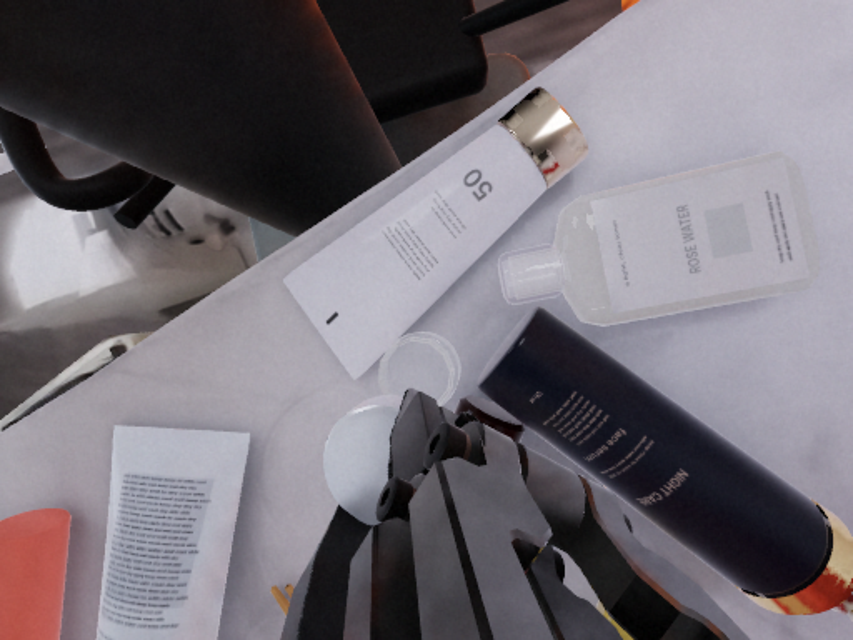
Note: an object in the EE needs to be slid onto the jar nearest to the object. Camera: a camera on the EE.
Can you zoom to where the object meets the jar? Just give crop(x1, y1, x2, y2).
crop(230, 280, 490, 540)
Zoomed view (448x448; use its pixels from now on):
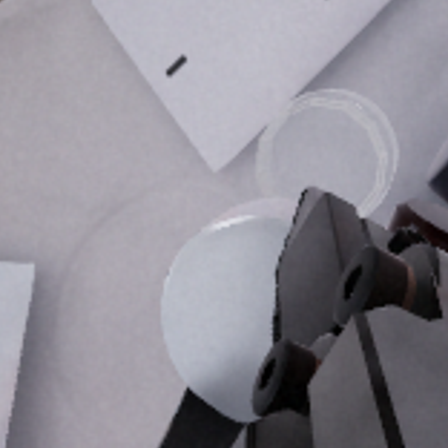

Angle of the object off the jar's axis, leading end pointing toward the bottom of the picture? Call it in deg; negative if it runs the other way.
-2

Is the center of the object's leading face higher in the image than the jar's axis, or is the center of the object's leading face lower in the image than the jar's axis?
lower

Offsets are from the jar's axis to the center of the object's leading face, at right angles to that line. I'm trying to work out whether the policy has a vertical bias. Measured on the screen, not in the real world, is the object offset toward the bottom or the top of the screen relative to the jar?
Bottom
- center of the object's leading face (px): [280, 294]
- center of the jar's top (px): [318, 165]
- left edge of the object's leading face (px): [187, 288]
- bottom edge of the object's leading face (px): [281, 391]
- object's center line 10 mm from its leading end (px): [263, 317]
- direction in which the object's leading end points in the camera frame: [0.18, -0.04, 0.98]
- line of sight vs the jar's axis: 14°
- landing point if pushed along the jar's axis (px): [317, 240]
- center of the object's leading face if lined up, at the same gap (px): [282, 195]
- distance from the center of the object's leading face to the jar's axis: 18.0 mm
